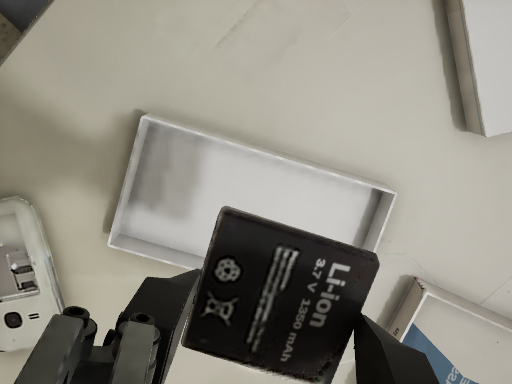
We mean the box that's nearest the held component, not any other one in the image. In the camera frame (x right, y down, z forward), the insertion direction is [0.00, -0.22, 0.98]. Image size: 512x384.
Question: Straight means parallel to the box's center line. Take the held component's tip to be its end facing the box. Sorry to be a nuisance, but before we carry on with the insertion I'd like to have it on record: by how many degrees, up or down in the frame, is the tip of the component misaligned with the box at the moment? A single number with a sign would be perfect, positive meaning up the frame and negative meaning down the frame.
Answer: +5°

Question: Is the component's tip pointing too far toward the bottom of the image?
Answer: No

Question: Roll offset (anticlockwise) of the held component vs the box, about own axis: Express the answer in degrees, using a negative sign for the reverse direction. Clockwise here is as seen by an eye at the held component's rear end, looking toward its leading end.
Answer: 0

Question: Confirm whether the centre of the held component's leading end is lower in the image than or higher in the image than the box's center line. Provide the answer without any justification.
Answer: higher

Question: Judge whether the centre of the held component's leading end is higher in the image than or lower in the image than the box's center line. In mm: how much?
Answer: 15 mm higher

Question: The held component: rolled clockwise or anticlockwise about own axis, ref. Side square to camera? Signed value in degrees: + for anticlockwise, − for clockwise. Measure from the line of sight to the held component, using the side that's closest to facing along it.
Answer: -13

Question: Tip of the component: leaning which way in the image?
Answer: Right

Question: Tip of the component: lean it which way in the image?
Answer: Left

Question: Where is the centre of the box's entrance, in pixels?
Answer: (250, 219)

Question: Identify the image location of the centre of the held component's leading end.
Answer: (277, 295)

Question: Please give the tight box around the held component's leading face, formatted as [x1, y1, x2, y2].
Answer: [182, 203, 380, 380]

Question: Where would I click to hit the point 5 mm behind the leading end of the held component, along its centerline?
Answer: (276, 303)

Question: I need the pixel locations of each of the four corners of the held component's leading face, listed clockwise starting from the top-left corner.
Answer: (222, 203), (380, 253), (326, 380), (182, 335)

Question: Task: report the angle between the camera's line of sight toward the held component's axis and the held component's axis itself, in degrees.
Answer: 29

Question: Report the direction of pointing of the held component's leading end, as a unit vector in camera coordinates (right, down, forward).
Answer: [0.08, -0.31, 0.95]

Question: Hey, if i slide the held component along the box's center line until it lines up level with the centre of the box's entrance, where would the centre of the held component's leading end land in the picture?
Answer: (268, 195)

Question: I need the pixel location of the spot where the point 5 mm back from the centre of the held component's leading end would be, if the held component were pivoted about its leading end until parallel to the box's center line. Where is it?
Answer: (277, 302)

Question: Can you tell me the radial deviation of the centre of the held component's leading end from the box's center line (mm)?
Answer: 19
